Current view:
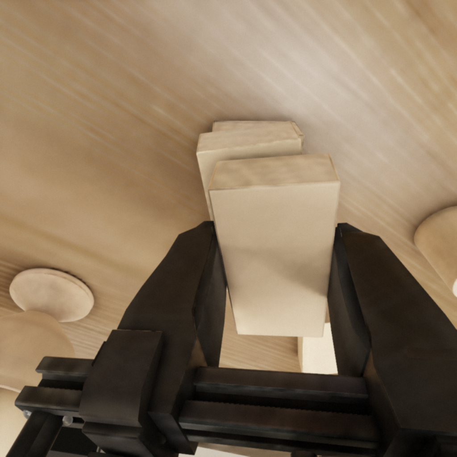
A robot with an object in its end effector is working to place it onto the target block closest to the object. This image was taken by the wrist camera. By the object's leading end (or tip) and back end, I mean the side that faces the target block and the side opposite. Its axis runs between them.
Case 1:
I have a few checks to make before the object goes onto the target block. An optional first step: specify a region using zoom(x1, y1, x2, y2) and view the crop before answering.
zoom(150, 110, 410, 370)
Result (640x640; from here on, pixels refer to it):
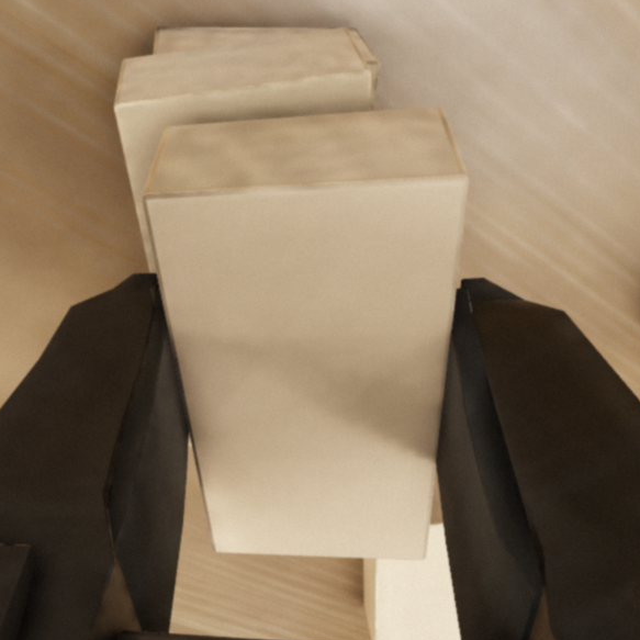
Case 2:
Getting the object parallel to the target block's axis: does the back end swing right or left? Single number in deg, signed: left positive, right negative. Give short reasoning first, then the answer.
Leading end at [308, 327]
10 mm back along its center line: [309, 381]
If it were straight, that would be at [321, 381]
The difference has a component of 11.6 px left
At about 8.32 px/mm, that's 11.6 / 8.32 = 1.4 mm
Its back end leans asin(1.4 / 10) = 8° that way, so its leading end points right
So: -8
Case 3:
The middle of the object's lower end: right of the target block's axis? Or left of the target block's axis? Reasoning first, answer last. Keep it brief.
Leading end at [308, 327], target block at [262, 296]
Gap along the axis ≈ 5.5 mm
Pushed straight on, it lands at [303, 301]
Its miss has a component of 39.3 px right
Scale that way ≈ 7.3 px/mm
Offset = 39.3 / 7.3 = 5.4 mm
So: Right
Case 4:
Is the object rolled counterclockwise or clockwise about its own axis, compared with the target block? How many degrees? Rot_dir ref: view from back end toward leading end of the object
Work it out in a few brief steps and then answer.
Across its leading end, its midline runs from [198, 330] to [426, 325]
Matched to the target block, that would run from [198, 330] to [426, 324]
So it's rolled about 0°
So: 0 degrees
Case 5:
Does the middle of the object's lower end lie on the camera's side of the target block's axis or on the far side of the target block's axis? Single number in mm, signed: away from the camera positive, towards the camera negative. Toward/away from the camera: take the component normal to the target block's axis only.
2.2
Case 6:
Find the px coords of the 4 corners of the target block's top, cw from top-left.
[109, 104], [374, 66], [368, 430], [187, 449]
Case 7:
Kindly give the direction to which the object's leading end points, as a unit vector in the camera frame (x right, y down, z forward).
[0.12, -0.61, 0.78]
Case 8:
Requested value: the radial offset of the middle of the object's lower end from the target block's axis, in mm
5.8 mm
